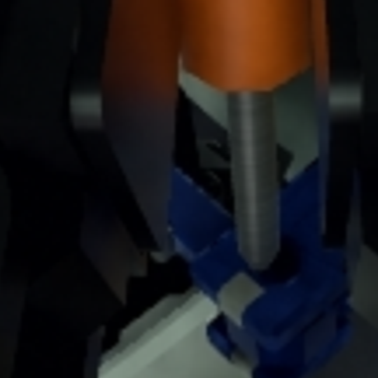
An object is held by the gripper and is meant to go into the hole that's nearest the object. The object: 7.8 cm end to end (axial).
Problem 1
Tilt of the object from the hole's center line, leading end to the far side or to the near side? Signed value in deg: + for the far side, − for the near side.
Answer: -14

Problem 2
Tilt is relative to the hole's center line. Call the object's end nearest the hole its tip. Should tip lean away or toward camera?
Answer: away

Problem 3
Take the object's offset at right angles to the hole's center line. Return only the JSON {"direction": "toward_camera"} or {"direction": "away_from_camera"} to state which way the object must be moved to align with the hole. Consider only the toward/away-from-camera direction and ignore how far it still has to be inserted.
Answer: {"direction": "away_from_camera"}

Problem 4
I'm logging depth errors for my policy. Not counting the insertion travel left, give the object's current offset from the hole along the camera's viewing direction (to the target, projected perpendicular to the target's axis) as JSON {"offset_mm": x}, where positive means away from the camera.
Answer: {"offset_mm": -2}

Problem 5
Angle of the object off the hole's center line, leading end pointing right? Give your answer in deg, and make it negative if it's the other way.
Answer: -1

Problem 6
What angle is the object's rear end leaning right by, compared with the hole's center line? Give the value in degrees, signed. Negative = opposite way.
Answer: 1

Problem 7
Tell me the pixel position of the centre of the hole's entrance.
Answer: x=277, y=260

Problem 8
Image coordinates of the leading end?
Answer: x=260, y=265

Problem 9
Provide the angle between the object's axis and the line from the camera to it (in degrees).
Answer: 44°

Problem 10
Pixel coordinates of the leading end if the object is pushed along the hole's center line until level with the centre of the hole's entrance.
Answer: x=260, y=272

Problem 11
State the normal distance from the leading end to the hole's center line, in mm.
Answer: 3 mm
